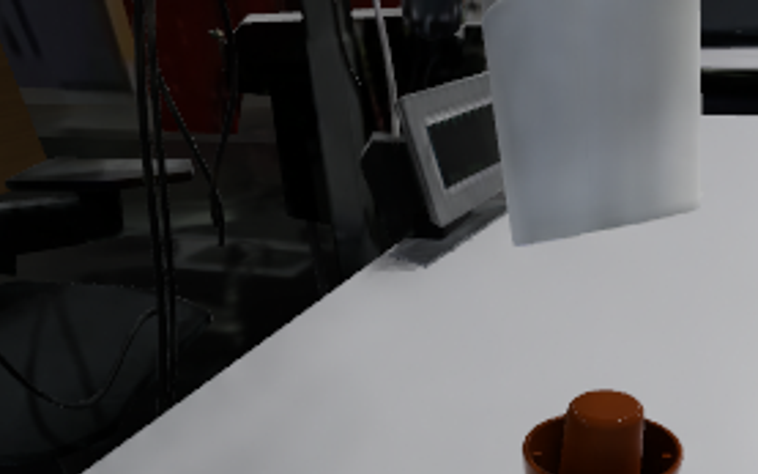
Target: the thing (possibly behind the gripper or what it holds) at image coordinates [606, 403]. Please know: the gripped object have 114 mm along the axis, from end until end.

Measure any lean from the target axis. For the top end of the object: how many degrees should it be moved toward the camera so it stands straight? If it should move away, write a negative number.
+11°

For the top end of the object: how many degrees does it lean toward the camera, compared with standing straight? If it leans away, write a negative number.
-11°

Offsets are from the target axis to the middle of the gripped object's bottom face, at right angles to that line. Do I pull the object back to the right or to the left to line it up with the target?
right

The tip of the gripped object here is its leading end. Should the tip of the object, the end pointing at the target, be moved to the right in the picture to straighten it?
No
